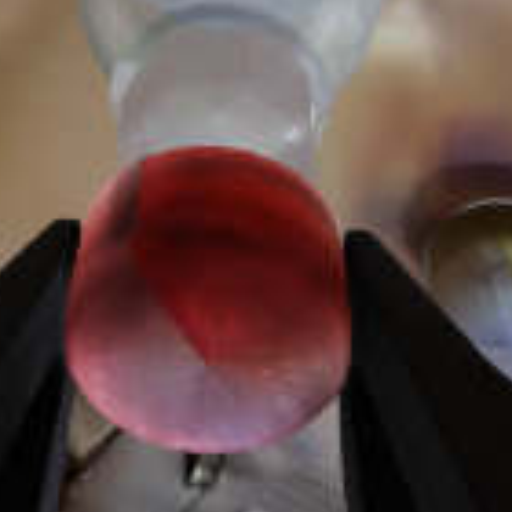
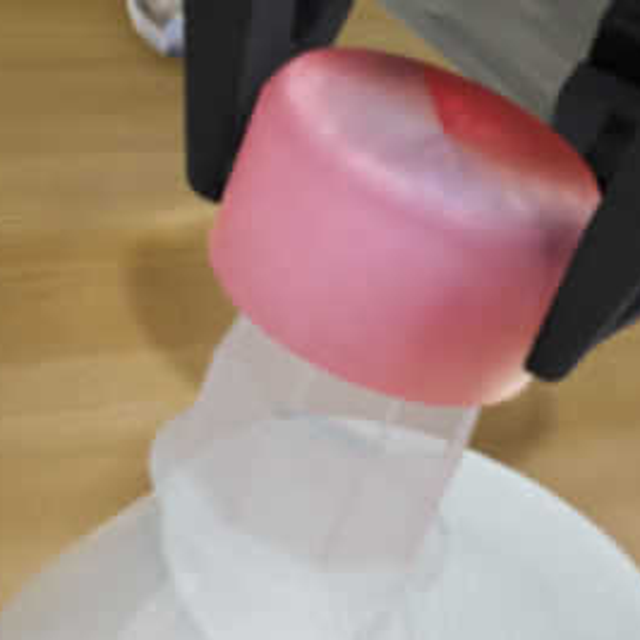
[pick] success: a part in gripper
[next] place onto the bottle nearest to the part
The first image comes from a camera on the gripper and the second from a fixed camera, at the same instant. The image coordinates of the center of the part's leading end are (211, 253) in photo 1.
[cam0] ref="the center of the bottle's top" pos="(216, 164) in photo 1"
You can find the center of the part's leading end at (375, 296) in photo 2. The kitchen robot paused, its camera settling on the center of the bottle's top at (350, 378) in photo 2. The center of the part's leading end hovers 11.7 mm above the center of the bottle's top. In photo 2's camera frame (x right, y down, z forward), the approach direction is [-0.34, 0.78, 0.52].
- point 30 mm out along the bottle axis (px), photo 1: (205, 341)
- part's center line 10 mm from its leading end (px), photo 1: (209, 314)
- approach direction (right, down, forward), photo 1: [0.05, -0.50, 0.86]
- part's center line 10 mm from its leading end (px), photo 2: (416, 203)
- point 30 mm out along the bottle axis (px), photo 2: (465, 105)
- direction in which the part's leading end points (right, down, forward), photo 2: [-0.35, 0.78, 0.52]
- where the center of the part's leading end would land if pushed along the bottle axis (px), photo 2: (332, 397)
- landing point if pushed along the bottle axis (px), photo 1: (215, 193)

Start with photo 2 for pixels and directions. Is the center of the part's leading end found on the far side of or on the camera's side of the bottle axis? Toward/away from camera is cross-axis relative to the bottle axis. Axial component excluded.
camera's side

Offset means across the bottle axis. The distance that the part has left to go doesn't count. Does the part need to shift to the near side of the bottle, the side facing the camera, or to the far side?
far

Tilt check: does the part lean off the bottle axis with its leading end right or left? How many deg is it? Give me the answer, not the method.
1° left

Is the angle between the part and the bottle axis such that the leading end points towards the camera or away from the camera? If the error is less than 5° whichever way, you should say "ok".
ok

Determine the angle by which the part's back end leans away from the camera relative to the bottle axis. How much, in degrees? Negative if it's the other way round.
0

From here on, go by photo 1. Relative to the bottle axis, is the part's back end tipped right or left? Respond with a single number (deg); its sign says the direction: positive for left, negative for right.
-1

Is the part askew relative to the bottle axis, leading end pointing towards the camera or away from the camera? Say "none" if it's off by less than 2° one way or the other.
none
